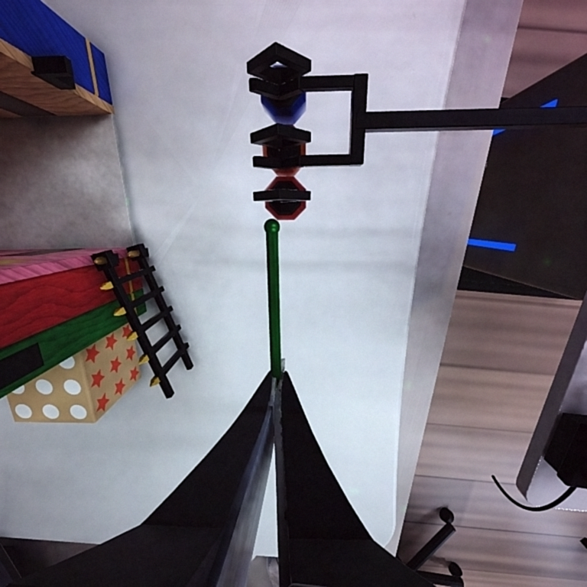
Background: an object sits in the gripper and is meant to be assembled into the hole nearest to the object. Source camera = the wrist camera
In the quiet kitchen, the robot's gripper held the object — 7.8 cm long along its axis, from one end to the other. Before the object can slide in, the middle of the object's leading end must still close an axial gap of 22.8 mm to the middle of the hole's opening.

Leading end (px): x=271, y=218
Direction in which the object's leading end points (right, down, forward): [-0.01, -0.96, -0.28]
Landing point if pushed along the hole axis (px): x=269, y=141
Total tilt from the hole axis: 0°
